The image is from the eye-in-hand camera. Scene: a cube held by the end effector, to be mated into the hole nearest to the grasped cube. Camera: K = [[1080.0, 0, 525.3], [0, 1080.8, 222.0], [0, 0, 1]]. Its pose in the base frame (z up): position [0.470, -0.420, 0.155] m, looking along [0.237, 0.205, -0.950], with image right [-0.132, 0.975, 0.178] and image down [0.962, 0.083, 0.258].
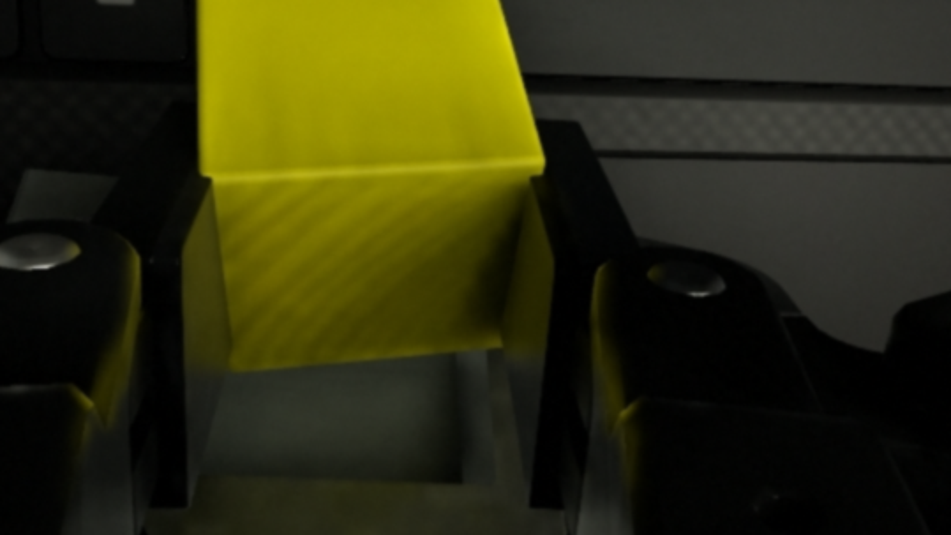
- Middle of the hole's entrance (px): (348, 350)
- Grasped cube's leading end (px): (357, 248)
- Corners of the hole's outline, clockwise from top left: (220, 233), (478, 254), (496, 485), (181, 474)
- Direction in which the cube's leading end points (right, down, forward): [-0.13, 0.65, 0.75]
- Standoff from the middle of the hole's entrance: 3.5 mm
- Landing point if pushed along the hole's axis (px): (354, 269)
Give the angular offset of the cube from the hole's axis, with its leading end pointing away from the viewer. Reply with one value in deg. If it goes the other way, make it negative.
+5.0
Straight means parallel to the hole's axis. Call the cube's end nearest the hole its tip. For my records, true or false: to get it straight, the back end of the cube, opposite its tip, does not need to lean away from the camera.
False
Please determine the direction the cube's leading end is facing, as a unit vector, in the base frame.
[0.82, 0.08, -0.56]
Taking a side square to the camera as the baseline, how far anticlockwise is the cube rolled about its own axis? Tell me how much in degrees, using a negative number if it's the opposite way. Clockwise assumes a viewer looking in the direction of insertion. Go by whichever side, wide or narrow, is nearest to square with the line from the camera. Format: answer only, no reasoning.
+6.7
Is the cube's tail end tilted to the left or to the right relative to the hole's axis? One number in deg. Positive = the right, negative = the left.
-4.2
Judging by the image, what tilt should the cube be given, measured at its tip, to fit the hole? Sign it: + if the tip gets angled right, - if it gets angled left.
-4.2°
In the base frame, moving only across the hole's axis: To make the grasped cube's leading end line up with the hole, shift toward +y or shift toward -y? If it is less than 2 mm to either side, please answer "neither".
neither
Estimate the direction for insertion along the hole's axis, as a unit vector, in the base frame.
[0.87, 0.00, -0.50]
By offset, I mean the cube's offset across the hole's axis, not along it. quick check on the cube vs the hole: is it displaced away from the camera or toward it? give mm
away from the camera, 11.8 mm
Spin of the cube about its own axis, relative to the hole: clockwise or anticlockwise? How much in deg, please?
7.3° anticlockwise
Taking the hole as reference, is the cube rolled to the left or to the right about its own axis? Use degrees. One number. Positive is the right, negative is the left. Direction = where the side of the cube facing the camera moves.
+7.3
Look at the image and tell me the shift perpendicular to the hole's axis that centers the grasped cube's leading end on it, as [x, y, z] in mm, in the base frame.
[5.8, -0.3, 10.2]
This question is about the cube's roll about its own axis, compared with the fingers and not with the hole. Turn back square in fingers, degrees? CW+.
+8.4°
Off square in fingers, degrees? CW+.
-8.4°
